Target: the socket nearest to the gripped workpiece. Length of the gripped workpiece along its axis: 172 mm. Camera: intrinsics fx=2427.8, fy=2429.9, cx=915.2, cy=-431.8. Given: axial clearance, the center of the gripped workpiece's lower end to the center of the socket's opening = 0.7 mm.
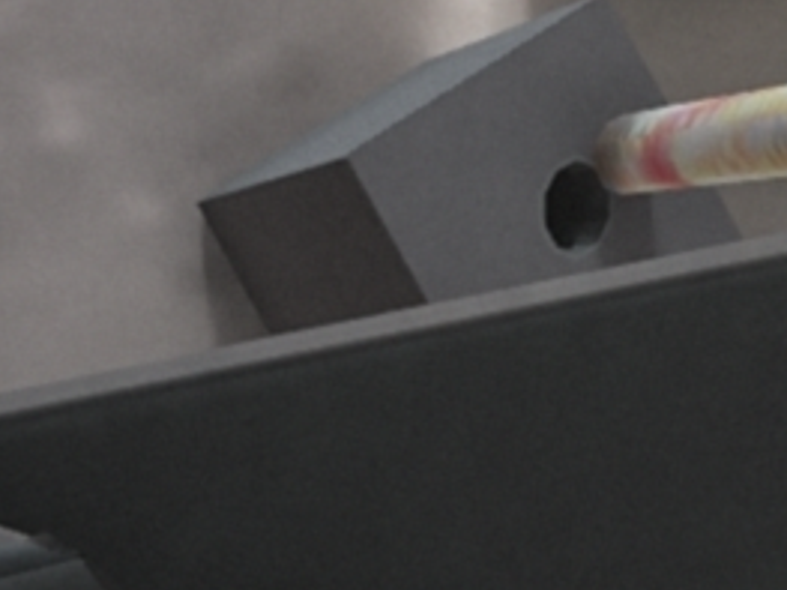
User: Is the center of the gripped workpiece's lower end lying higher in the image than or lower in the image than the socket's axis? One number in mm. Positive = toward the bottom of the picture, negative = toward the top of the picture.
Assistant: -3.0

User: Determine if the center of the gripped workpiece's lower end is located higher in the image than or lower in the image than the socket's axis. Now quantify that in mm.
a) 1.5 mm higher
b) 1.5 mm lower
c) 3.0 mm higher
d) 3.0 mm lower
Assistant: c

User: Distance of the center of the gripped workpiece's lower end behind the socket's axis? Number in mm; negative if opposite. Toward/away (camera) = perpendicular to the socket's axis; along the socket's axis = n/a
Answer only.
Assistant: 3.8

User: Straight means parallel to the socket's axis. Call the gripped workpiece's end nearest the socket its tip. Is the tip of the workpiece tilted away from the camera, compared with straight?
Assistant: Yes

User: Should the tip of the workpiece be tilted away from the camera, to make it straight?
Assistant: No

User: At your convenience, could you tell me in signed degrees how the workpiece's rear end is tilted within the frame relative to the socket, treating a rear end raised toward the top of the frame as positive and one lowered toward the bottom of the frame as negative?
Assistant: -2°

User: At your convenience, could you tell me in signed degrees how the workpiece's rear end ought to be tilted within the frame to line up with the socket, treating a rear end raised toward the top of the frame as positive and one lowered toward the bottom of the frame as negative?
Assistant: +2°
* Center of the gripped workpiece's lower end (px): (619, 154)
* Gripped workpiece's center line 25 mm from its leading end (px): (752, 135)
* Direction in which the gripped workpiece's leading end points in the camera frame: [-0.46, 0.26, 0.85]
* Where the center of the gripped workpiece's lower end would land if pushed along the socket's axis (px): (615, 155)
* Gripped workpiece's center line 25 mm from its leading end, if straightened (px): (764, 120)
